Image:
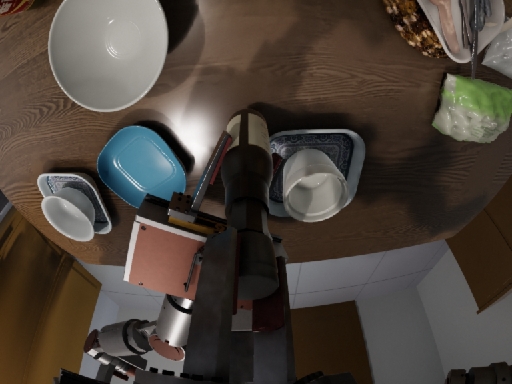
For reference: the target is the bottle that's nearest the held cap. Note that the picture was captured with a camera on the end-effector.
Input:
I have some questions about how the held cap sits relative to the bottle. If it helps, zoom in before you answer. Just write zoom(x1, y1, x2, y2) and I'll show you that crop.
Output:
zoom(200, 200, 300, 300)
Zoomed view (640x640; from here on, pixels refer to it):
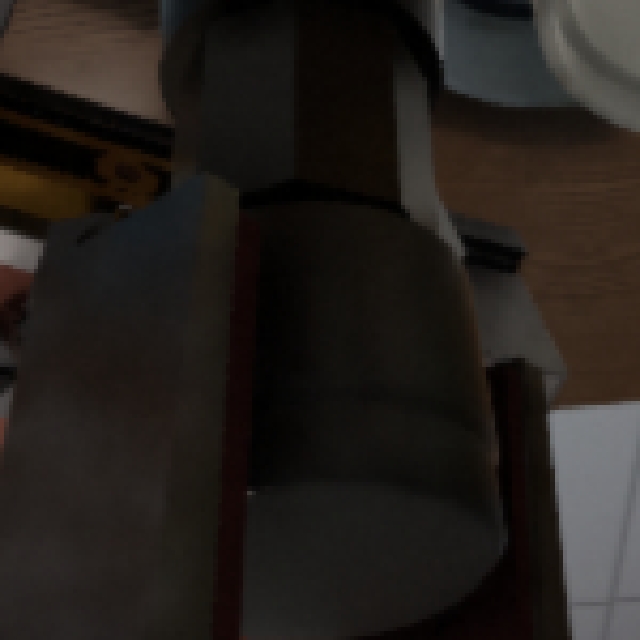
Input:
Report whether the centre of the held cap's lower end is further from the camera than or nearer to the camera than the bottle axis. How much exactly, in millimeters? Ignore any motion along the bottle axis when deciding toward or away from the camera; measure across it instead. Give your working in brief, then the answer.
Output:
Leading end at (301, 311), bottle at (303, 267)
Gap along the axis ≈ 5.3 mm
Pushed straight on, it lands at (301, 265)
Its miss has a component of 1.6 px nearer to the camera
Scale that way ≈ 6.35 px/mm
Offset = 1.6 / 6.35 = 0.3 mm
Final answer: 0.3 mm nearer
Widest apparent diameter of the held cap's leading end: 340 px
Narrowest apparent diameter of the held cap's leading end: 201 px
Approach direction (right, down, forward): [-0.03, -0.66, 0.75]
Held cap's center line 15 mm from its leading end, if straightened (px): (303, 453)
